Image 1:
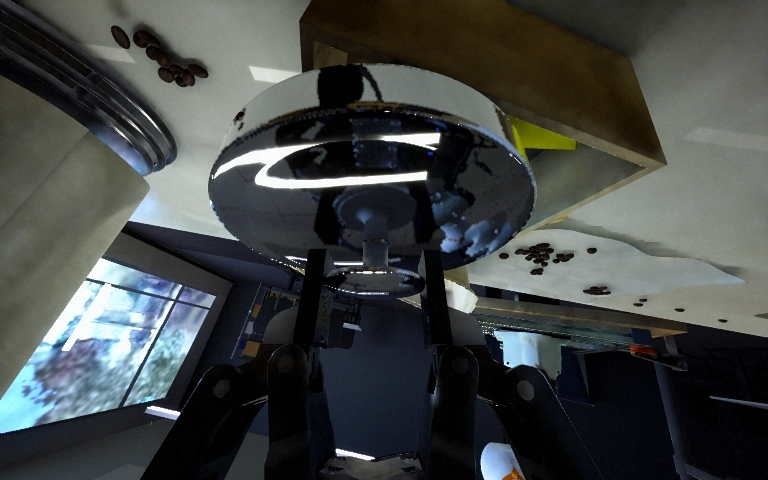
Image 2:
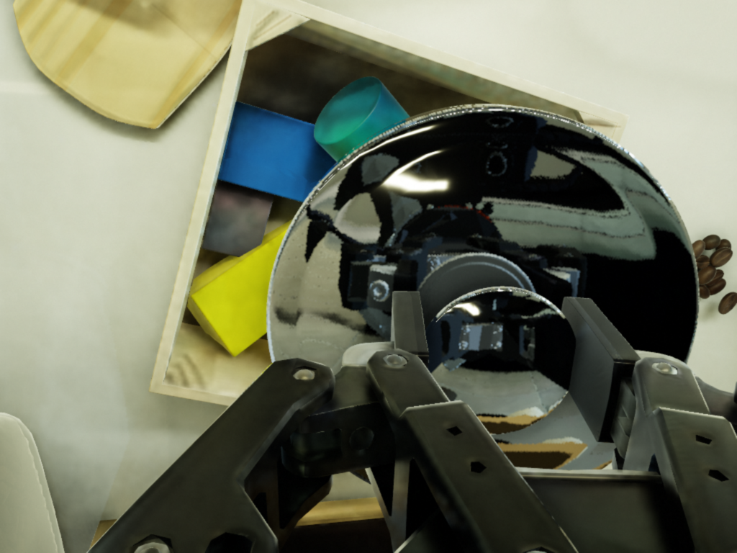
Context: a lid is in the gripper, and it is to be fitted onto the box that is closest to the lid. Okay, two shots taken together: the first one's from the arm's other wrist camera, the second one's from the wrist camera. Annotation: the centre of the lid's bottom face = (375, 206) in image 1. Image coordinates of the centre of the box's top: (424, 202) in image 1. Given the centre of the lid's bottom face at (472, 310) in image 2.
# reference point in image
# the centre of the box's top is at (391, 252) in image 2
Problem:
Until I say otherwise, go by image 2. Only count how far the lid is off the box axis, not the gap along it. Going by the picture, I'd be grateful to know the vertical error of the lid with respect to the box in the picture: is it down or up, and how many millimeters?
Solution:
Down, 16.0 mm

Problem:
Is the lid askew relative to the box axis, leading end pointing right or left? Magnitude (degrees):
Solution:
right, 10.9°

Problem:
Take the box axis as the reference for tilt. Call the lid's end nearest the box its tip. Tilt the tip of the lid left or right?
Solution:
Left
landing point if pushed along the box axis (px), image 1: (382, 178)
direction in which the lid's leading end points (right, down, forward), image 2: [0.01, -0.30, 0.95]
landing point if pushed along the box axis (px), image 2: (456, 294)
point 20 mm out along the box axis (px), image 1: (420, 234)
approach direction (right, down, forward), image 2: [-0.18, -0.27, 0.95]
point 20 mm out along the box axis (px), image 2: (406, 268)
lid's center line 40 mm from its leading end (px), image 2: (496, 365)

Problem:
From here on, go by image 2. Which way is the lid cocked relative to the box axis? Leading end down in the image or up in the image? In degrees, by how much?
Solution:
up, 1.7°

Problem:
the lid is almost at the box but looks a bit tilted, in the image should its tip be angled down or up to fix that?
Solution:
its tip should be angled down.

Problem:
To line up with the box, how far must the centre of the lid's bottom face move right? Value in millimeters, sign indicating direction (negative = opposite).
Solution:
-23.1

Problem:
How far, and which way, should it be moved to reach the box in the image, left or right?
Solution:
23.1 mm left
